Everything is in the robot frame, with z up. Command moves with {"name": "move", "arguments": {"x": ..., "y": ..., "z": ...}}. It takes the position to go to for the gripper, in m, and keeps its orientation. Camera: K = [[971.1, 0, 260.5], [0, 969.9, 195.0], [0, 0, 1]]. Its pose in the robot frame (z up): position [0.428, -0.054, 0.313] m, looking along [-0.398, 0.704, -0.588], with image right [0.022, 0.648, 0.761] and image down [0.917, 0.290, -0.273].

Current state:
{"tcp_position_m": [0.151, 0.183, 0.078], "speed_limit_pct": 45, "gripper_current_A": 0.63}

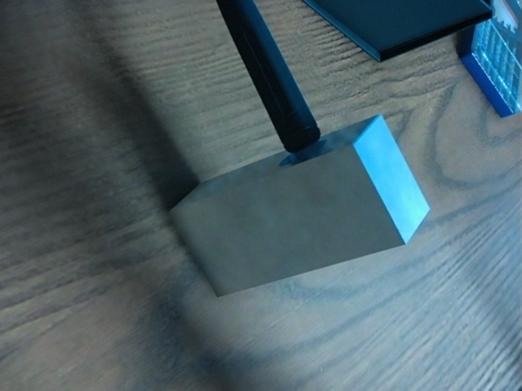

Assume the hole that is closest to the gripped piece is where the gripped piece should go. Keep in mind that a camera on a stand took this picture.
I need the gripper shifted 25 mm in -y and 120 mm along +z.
{"name": "move", "arguments": {"x": 0.151, "y": 0.158, "z": 0.198}}

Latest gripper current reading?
0.63 A
